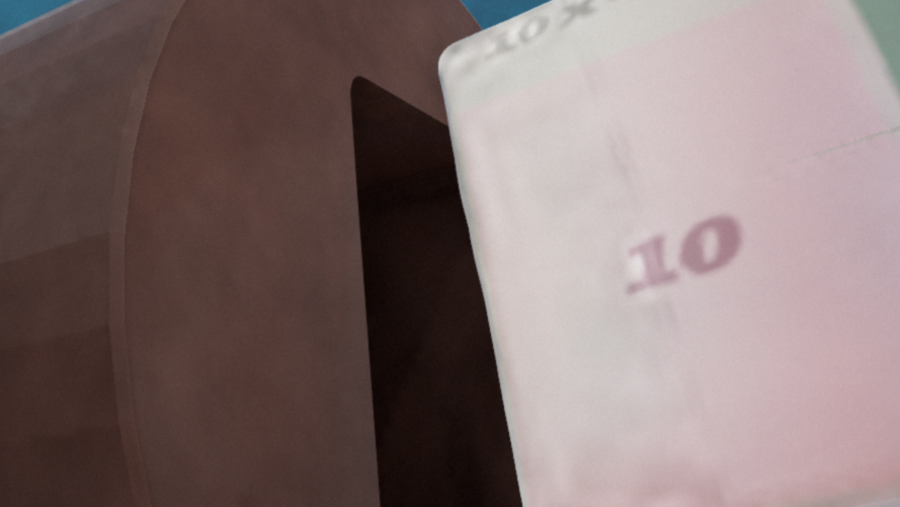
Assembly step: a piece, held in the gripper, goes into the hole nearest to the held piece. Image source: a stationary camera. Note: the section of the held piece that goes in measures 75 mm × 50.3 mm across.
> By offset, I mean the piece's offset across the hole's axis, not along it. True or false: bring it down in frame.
True
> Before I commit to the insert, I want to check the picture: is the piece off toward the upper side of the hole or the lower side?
It's off toward the upper side in the picture.
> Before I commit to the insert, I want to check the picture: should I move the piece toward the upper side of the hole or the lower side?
Move it toward the lower side in the picture.
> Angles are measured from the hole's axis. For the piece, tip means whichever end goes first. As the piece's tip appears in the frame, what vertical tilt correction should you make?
Tip tilted up
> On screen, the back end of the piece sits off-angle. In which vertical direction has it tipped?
Up
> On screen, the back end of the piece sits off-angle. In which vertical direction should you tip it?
Down
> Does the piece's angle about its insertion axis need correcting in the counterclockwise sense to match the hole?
Yes.
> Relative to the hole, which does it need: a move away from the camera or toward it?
toward
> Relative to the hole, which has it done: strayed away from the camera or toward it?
away
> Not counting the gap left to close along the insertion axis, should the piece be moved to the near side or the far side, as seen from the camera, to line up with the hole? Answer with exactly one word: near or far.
near
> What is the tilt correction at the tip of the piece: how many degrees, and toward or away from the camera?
2° away from the camera
